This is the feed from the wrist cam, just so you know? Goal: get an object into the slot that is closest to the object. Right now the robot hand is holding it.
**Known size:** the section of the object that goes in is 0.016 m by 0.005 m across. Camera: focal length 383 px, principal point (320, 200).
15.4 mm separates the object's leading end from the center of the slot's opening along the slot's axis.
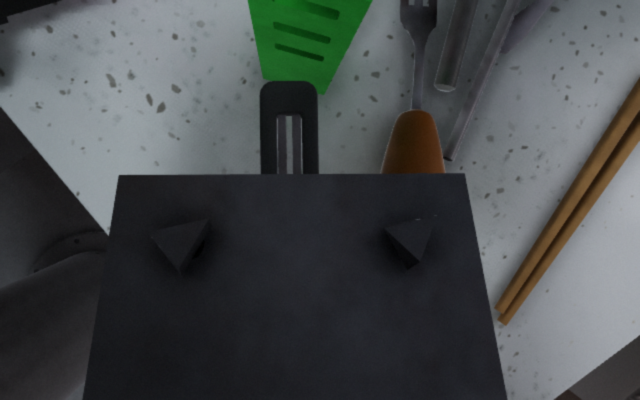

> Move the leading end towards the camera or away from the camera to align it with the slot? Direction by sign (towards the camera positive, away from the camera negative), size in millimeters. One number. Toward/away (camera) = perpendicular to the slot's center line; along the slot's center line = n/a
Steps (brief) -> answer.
Leading end at (288, 82), slot at (302, 33)
Gap along the axis ≈ 15.4 mm
Pushed straight in, it lands at (301, 27)
Its miss has a component of 4.8 px towards the camera
Scale that way ≈ 1.34 px/mm
Offset = 4.8 / 1.34 = 3.6 mm
Answer: -3.6

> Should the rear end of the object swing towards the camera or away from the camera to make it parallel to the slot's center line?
Away

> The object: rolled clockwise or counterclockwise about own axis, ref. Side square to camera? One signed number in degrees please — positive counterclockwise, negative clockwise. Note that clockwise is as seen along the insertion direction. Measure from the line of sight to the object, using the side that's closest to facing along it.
+2

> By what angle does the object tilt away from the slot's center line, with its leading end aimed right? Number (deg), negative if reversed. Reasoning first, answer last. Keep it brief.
Leading end at (288, 82)
20 mm back along its center line: (289, 154)
If it were straight, that would be at (272, 152)
The difference has a component of 17.5 px right
At about 3.6 px/mm, that's 17.5 / 3.6 = 4.9 mm
Its rear end leans asin(4.9 / 20) = 14° that way, so its leading end points left
Answer: -14

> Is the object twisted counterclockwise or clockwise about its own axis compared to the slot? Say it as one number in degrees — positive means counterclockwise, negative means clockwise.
+4

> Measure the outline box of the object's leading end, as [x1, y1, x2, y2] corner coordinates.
[262, 79, 314, 85]

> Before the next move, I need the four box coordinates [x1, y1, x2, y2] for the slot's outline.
[273, 20, 331, 44]

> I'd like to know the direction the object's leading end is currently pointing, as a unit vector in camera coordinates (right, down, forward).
[-0.02, -1.00, 0.00]

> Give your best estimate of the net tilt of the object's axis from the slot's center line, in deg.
15
